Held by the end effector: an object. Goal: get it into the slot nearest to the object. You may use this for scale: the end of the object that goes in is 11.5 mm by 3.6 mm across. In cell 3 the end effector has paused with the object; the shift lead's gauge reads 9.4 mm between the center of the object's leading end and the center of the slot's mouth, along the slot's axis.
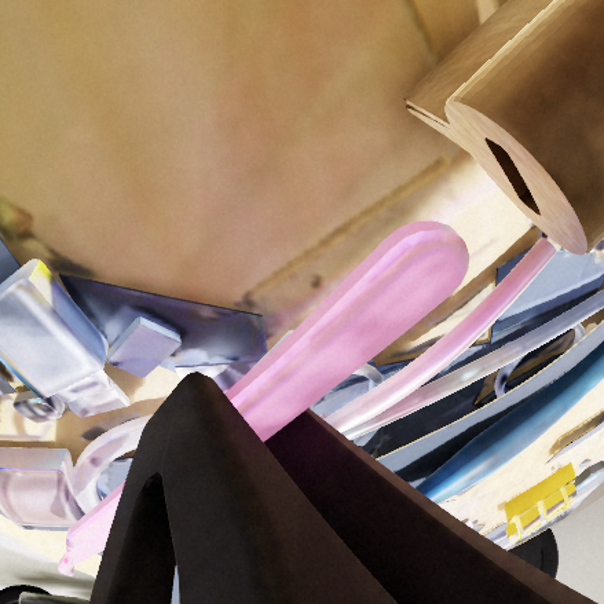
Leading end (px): [460, 235]
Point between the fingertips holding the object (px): [219, 412]
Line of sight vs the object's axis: 88°
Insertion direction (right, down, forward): [0.67, -0.65, -0.35]
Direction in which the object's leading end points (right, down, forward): [0.68, -0.64, -0.36]
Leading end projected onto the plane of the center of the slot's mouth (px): [521, 177]
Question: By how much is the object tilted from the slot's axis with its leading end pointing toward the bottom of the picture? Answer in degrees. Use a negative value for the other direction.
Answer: 1
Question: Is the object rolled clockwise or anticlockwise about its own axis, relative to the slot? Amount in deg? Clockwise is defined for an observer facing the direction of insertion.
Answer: Anticlockwise, 2°
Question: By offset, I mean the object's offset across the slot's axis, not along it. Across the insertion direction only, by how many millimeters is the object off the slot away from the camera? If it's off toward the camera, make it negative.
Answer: -2.9 mm
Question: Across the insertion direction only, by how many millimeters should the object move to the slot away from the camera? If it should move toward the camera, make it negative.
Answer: +2.9 mm
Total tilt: 1°
